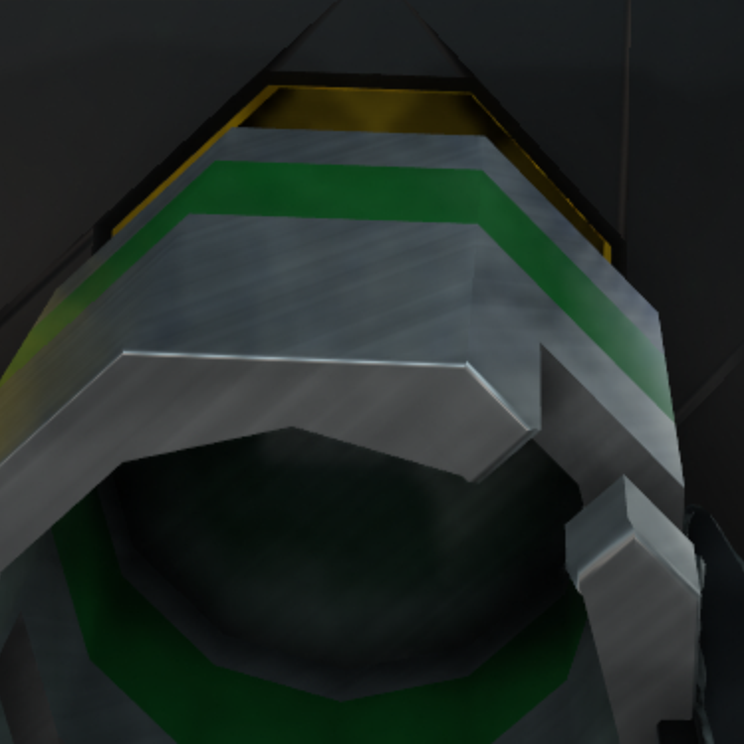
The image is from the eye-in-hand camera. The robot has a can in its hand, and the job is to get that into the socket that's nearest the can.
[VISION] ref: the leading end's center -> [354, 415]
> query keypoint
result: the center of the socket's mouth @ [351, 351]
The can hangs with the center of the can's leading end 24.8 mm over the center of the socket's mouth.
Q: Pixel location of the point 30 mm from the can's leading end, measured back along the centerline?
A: [289, 737]
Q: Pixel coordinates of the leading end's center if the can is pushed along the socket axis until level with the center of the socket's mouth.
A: [375, 367]
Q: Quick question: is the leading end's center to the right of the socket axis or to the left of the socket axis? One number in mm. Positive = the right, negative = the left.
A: 2.0
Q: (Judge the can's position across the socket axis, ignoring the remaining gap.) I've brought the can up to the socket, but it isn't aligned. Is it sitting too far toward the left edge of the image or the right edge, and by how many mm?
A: The right edge, 2.0 mm
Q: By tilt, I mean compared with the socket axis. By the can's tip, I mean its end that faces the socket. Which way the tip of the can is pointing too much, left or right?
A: It points too much to the right.
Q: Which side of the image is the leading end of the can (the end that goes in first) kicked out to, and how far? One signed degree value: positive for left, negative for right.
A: -2.2°
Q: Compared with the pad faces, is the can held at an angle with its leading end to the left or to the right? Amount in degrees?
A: Right, 0.2°
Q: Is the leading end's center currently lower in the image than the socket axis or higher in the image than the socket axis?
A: Lower
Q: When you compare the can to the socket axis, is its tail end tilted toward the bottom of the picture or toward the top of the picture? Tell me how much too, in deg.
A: Down, 21.8°
